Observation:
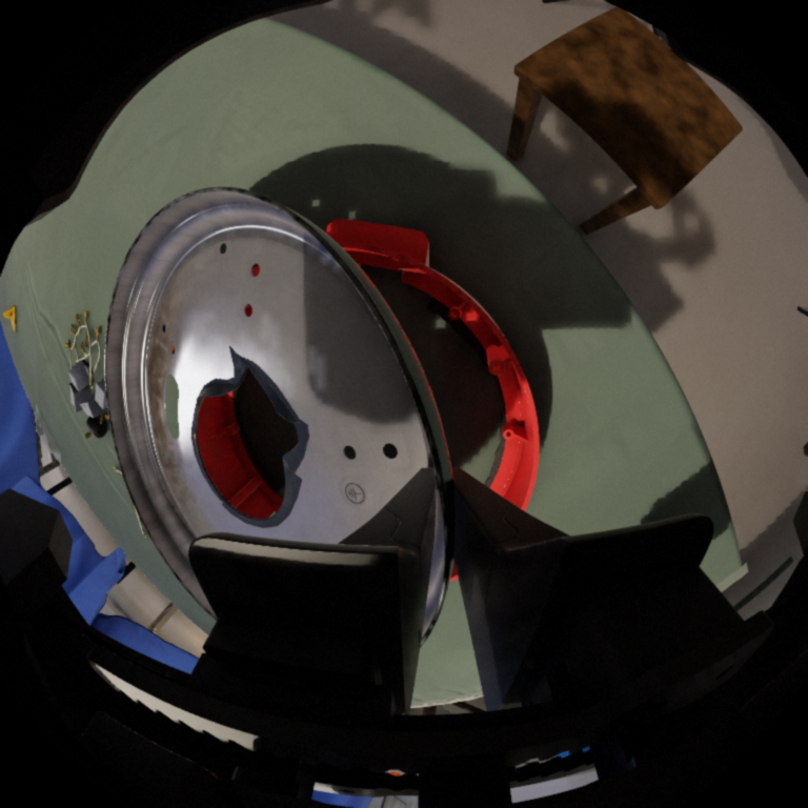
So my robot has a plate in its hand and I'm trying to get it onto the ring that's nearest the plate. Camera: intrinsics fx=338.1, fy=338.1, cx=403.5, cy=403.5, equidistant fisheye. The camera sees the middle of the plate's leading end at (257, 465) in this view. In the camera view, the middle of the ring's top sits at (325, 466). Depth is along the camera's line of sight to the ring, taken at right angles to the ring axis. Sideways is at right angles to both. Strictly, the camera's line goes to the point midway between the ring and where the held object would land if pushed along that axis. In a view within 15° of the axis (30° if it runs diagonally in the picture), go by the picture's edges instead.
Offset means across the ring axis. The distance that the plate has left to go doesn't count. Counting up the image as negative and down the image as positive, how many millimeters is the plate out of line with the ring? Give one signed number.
-25 mm

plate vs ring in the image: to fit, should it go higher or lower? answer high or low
low

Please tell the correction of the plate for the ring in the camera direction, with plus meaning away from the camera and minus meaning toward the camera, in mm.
-4 mm

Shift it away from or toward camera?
Toward

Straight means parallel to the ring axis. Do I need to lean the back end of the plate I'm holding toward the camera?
Yes.

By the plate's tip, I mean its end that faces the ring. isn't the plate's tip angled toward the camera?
yes

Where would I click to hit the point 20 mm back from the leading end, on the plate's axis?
(226, 480)

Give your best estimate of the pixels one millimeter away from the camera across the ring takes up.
1.4

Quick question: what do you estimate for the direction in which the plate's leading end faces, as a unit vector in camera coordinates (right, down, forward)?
[0.41, -0.22, 0.89]

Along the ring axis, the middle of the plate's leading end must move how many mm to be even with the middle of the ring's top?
33 mm

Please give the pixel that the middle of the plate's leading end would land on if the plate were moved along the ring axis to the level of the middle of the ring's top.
(290, 437)
